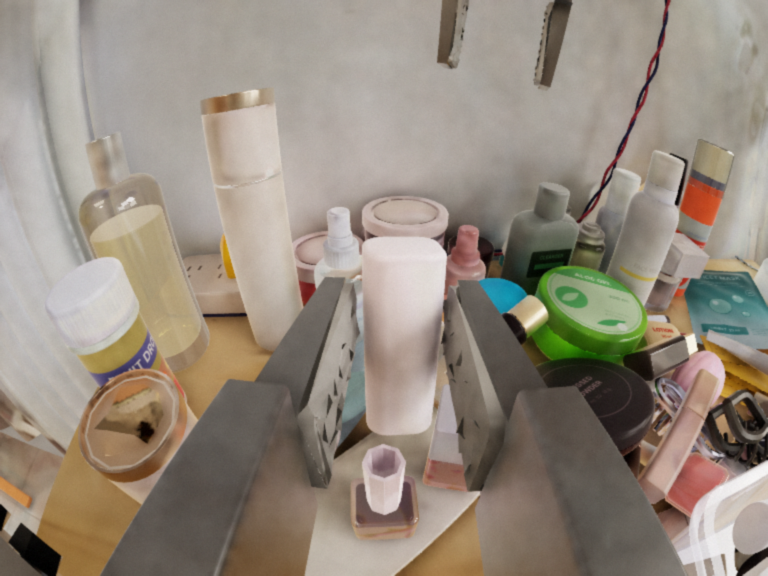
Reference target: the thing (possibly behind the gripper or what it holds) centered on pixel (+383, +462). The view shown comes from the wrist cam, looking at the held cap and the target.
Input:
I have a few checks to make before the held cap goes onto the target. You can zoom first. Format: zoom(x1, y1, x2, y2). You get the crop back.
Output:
zoom(290, 200, 590, 500)
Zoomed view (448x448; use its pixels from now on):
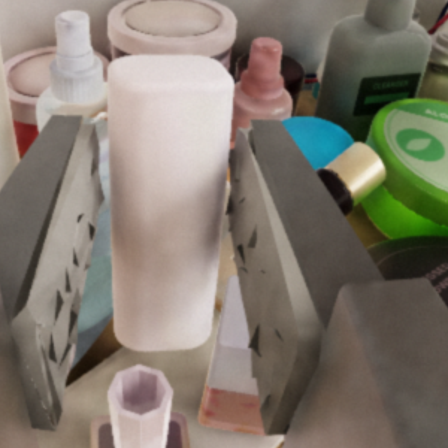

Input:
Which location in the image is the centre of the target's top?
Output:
[140, 392]

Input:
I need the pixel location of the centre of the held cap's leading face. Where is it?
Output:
[161, 318]

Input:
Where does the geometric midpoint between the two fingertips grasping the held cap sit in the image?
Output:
[164, 171]

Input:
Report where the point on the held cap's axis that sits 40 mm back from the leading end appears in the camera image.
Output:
[168, 92]

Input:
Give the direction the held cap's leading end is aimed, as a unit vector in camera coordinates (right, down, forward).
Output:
[0.00, 0.93, 0.37]

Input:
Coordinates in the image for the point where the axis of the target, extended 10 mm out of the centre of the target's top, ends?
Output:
[139, 372]

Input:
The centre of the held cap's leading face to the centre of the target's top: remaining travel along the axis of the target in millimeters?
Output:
31.2 mm

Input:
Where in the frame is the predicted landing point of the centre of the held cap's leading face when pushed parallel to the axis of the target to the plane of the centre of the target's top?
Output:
[157, 393]

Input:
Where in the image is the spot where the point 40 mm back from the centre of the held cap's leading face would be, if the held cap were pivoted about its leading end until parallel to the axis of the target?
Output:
[169, 125]

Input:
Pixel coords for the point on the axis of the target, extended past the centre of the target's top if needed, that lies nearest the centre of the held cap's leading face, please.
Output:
[139, 316]

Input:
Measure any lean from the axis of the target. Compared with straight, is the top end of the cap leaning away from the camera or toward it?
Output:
Away

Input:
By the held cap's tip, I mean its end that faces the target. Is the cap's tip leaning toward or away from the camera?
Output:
It's leaning toward the camera.
